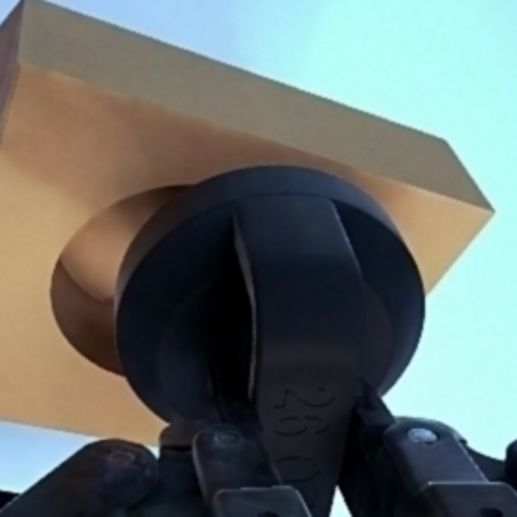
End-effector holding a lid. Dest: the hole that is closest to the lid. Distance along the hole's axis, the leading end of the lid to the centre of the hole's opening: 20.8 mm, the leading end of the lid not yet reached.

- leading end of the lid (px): (260, 301)
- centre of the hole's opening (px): (181, 295)
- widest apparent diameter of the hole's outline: 262 px
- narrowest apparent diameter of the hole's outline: 196 px
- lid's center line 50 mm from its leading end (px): (293, 437)
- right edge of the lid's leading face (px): (408, 272)
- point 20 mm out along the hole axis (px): (188, 344)
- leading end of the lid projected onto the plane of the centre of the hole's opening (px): (247, 251)
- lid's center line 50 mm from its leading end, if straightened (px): (301, 458)
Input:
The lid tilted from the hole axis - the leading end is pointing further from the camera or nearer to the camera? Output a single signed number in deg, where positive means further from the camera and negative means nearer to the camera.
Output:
+8
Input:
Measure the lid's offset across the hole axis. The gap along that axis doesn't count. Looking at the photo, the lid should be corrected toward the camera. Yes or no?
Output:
No
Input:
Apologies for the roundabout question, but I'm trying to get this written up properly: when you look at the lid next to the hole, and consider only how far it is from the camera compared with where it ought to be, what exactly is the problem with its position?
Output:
It's too close to the camera
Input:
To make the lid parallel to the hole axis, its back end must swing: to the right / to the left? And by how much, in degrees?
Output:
right, 1 deg
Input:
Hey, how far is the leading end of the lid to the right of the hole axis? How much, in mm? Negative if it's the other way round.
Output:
+20.8
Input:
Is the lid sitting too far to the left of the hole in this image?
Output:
No
